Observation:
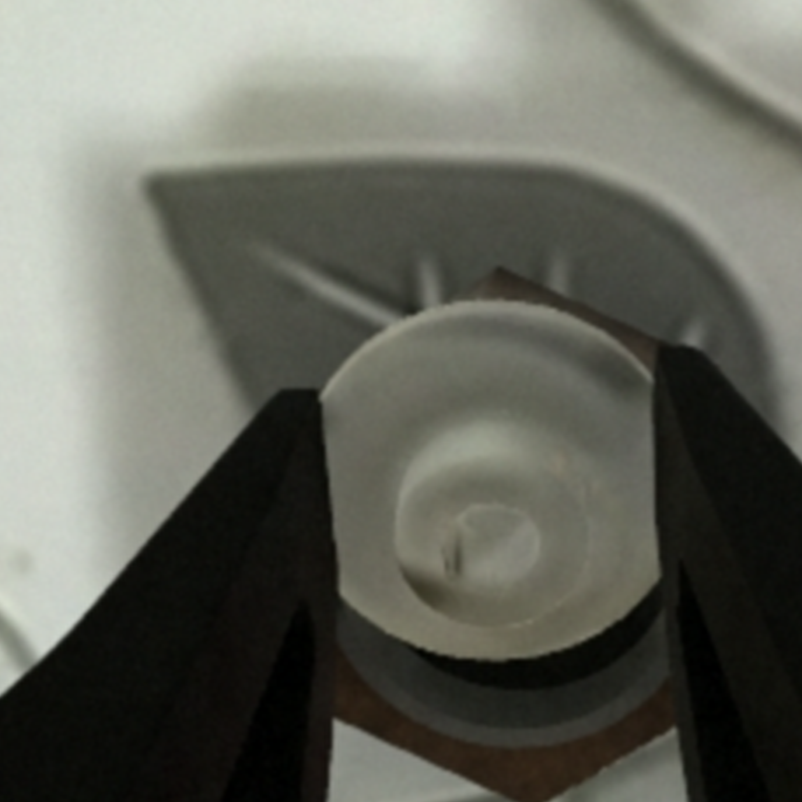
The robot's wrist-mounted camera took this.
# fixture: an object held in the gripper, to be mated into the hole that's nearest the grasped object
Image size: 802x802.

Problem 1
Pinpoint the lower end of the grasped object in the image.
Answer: (492, 471)

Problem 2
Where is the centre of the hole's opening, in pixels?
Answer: (506, 572)

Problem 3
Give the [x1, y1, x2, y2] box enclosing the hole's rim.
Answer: [337, 407, 680, 729]

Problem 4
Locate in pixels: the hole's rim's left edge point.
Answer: (339, 529)

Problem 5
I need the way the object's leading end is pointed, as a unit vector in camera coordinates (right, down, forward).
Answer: [0.01, -0.32, 0.95]

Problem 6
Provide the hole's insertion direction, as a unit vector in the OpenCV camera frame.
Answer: [0.10, -0.19, 0.98]

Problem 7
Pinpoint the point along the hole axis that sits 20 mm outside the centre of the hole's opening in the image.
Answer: (480, 691)

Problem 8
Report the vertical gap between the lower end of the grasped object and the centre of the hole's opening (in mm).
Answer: 11.8 mm

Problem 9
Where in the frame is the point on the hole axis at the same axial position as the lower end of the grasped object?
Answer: (492, 637)

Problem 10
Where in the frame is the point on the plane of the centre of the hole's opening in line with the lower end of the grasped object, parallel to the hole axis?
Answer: (507, 422)

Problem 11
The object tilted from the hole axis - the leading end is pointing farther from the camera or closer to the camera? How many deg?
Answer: closer, 6 deg

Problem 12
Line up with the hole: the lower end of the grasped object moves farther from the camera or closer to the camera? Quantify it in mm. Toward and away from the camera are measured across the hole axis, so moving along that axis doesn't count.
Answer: farther, 13.9 mm

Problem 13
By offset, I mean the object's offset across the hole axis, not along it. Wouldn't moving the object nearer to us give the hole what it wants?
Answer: No
